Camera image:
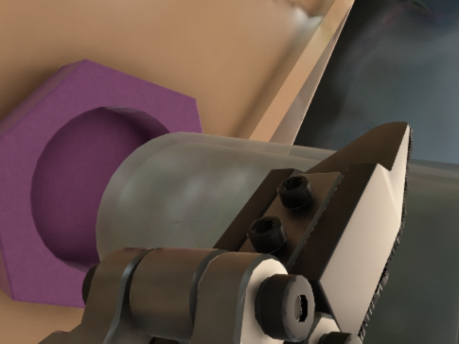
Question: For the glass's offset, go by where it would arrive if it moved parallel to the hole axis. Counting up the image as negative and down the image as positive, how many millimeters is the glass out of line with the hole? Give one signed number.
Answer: +5.3 mm
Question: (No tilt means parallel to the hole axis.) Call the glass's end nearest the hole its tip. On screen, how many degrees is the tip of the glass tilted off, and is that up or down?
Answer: 5°, up
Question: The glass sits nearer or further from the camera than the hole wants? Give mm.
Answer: Further, 9.4 mm.
